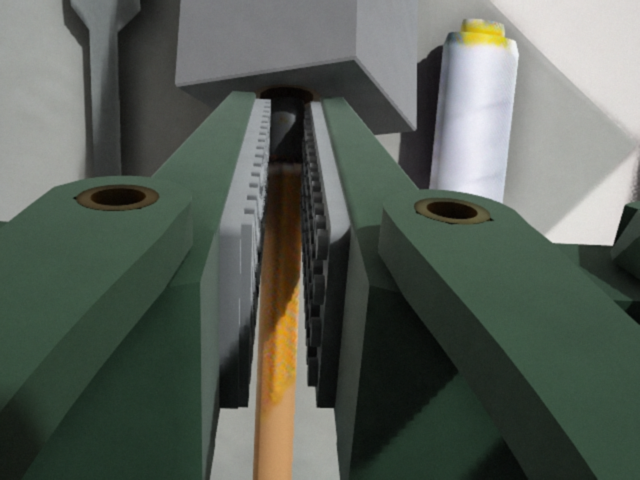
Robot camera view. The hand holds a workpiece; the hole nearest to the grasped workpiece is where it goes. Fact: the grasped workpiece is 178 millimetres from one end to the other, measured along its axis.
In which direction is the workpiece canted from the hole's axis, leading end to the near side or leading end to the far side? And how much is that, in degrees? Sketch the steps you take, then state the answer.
If it were straight, the workpiece would be seen about 69° from end-on
It's seen about 79° from end-on
Its tail end leans 79 - 69 = 10° to the far side, so its leading end points to the near side
So: Near side, 10°
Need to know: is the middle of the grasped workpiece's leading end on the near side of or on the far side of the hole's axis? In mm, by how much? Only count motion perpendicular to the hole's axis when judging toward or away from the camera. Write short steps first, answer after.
Leading end at [287, 99], hole at [287, 97]
Gap along the axis ≈ 1.3 mm
Pushed straight in, it lands at [287, 93]
Its miss has a component of 3.2 px to the near side
Scale that way ≈ 1.83 px/mm
Offset = 3.2 / 1.83 = 1.7 mm
So: Near side, 1.7 mm
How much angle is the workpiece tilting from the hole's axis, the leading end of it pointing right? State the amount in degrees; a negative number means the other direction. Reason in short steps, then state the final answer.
Leading end at [287, 99]
50 mm back along its center line: [277, 344]
If it were straight, that would be at [277, 349]
The difference has a component of 0.0 px right
At about 5.05 px/mm, that's 0.0 / 5.05 = 0.0 mm
Its tail end leans asin(0.0 / 50) = 0° that way
So: 0
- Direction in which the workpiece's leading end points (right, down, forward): [0.04, -1.00, -0.02]
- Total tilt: 10°
